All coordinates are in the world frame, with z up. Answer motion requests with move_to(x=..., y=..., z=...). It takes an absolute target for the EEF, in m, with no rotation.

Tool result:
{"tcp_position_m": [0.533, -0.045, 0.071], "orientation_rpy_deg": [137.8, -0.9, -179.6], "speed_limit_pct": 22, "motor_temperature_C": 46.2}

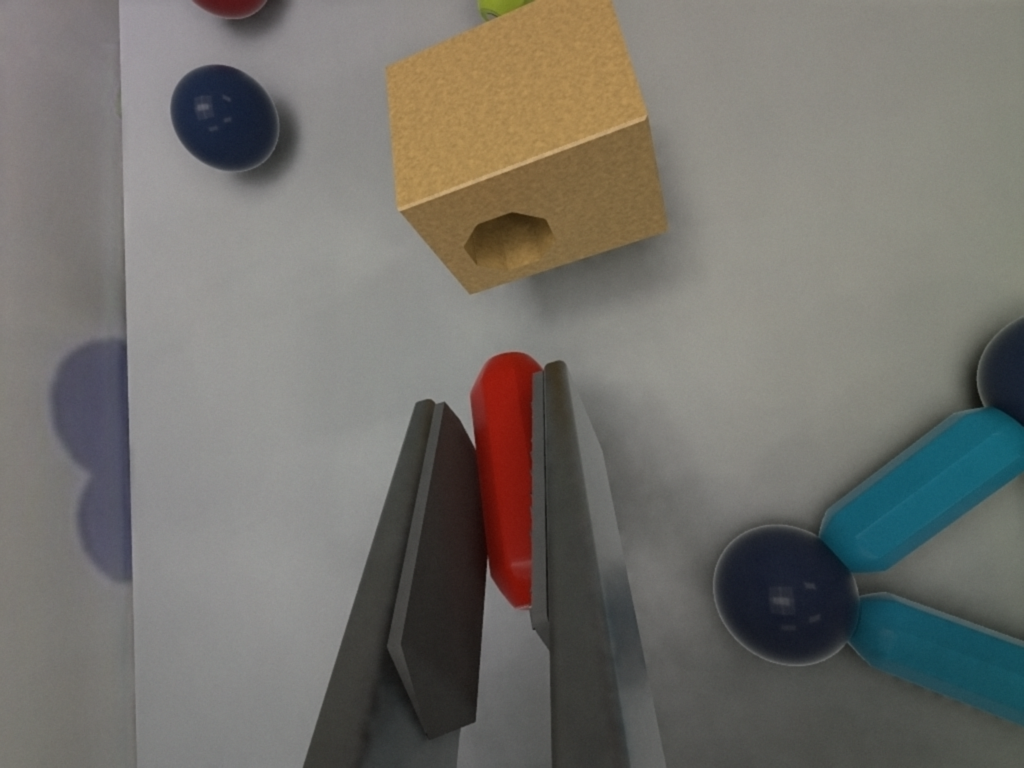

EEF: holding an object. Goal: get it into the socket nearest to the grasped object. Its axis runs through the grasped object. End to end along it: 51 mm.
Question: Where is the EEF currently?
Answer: [0.533, -0.045, 0.071]
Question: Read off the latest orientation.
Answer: [137.8, -0.9, -179.6]
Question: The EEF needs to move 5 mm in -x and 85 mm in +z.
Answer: move_to(x=0.528, y=-0.045, z=0.156)
